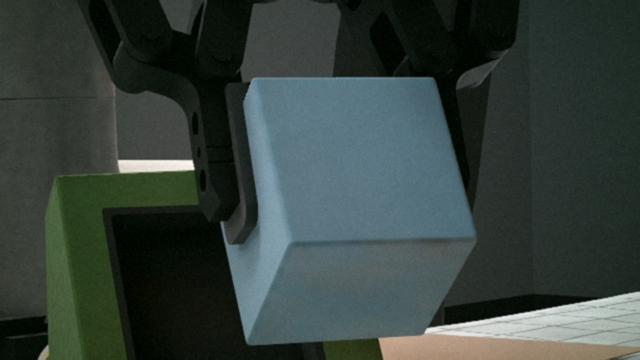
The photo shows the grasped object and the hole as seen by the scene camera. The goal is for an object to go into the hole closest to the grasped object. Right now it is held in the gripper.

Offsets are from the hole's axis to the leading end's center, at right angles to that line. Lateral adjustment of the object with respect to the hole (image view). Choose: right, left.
Left

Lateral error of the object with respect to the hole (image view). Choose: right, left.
Right
